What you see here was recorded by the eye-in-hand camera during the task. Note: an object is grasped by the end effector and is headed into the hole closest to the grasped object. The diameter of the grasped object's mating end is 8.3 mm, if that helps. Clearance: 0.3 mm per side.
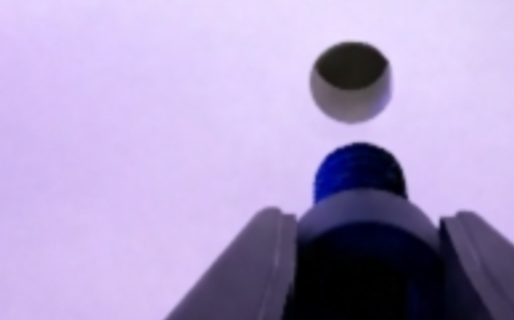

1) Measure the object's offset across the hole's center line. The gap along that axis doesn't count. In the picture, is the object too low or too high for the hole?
It's too low in the picture.
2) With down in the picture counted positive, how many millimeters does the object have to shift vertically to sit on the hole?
-2 mm
